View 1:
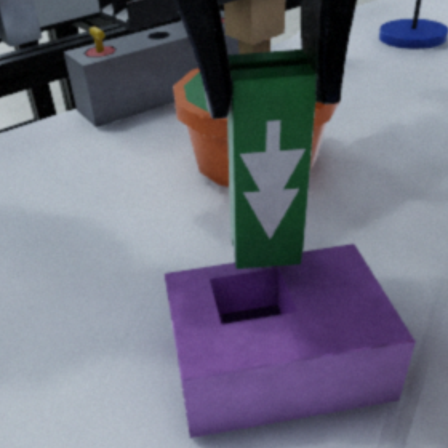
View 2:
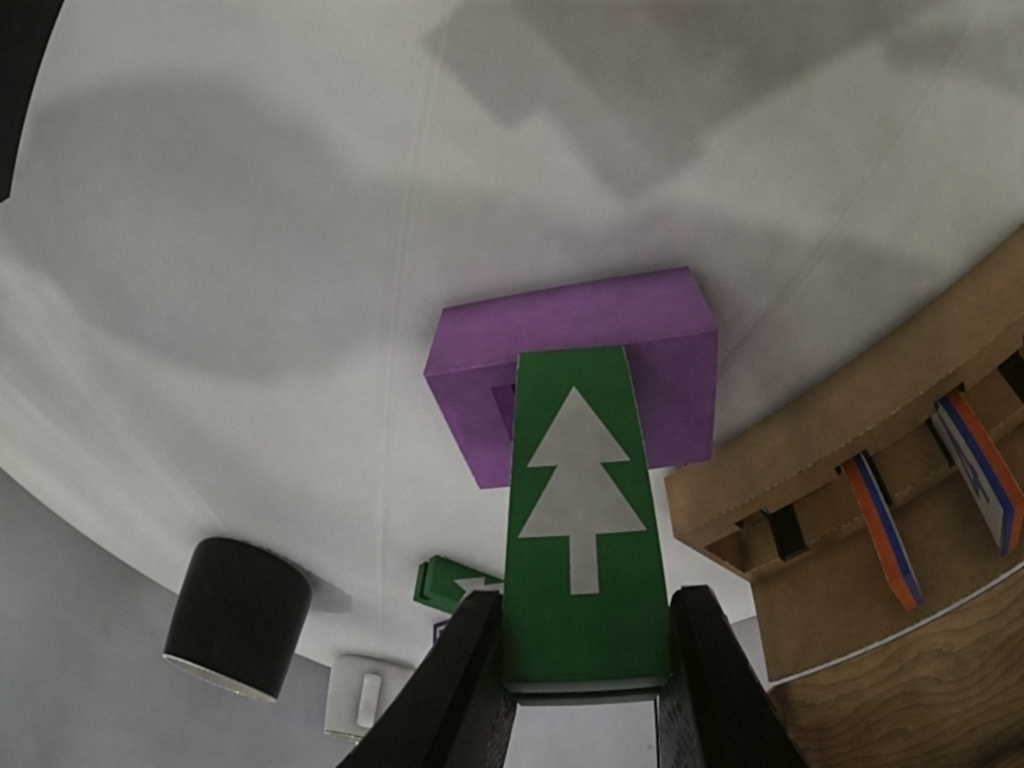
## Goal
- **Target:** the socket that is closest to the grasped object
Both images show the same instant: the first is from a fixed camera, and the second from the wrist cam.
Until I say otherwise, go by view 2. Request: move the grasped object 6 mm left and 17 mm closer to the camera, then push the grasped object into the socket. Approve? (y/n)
No. That move goes the wrong way. Roll the grasped object 6 degrees counterclockwise, as seen from its rear end. Move the grasped object 6 mm left and 17 mm farther from the camera. Then guide it straight in.
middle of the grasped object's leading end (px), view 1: (264, 250)
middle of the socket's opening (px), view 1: (251, 294)
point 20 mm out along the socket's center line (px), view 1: (251, 251)
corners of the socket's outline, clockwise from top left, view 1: (209, 279), (279, 267), (297, 311), (221, 324)
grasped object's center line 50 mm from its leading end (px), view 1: (268, 126)
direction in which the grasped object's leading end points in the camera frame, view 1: [0.06, 0.77, 0.63]
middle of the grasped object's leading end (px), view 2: (573, 380)
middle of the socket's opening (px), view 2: (549, 412)
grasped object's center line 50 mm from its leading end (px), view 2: (584, 579)
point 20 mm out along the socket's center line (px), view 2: (549, 470)
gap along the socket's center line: 6 mm
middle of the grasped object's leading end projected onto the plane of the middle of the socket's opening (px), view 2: (572, 363)
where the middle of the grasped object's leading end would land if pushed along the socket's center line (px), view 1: (264, 263)
